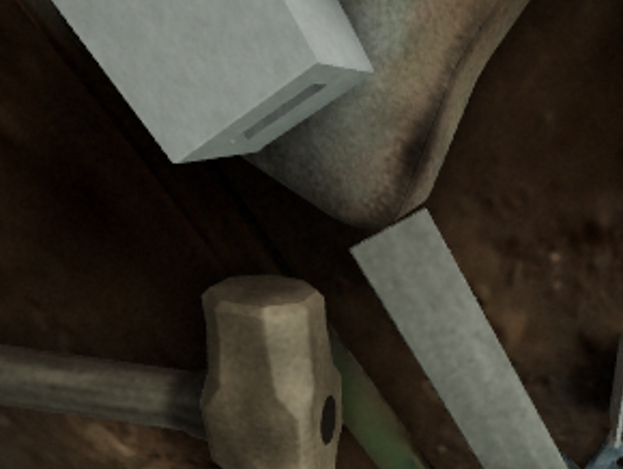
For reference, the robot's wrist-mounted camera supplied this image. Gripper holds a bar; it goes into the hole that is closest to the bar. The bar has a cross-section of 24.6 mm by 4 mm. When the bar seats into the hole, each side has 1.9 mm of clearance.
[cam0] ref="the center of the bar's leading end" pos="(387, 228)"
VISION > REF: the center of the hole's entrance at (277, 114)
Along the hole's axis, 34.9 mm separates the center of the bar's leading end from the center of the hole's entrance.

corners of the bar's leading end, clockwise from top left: (347, 248), (425, 206), (424, 209), (349, 250)
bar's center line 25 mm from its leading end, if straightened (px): (432, 306)
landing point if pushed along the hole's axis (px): (310, 94)
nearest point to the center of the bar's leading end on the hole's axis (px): (357, 244)
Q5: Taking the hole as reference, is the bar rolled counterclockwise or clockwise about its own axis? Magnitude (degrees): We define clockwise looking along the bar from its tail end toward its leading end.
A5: 27 degrees clockwise
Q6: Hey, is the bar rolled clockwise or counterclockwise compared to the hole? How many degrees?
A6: 27 degrees clockwise
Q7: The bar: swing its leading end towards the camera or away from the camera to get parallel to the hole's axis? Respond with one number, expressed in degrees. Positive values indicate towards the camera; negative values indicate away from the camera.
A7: 10
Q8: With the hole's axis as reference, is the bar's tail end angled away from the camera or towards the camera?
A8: towards
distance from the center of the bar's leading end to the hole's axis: 9.7 mm
